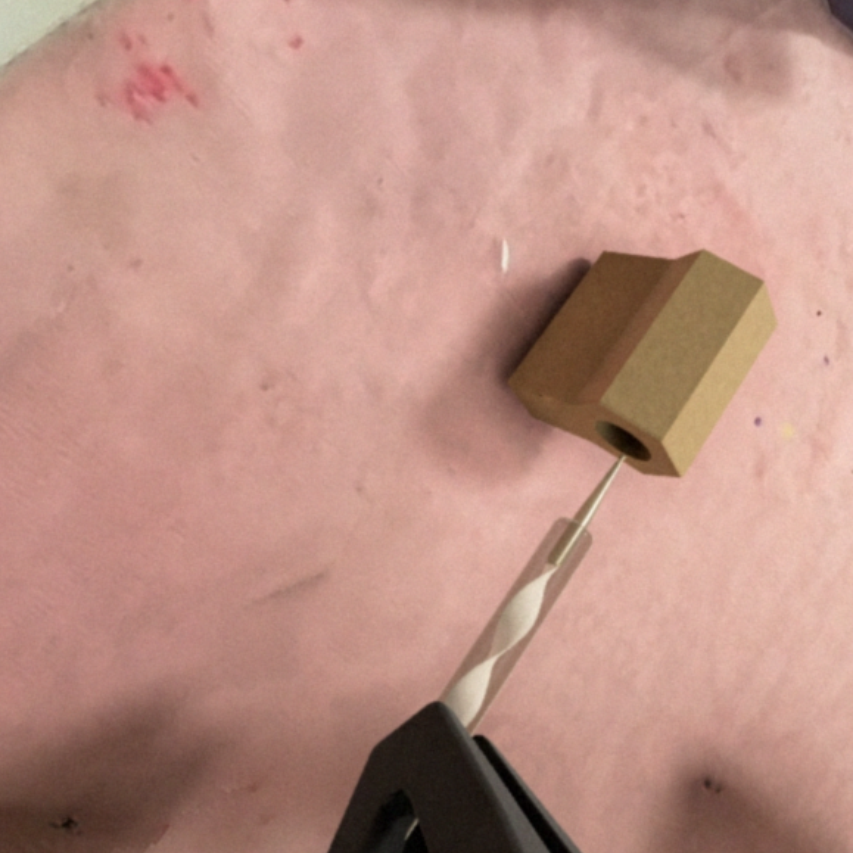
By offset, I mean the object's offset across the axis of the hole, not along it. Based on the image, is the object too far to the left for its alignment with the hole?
No
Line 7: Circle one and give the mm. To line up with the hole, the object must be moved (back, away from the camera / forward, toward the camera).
Back, away from the camera, 9 mm
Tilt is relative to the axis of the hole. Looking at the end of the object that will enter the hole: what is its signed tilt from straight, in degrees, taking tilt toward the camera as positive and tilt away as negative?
-4°
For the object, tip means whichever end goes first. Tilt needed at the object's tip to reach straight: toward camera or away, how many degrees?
Toward, 4°
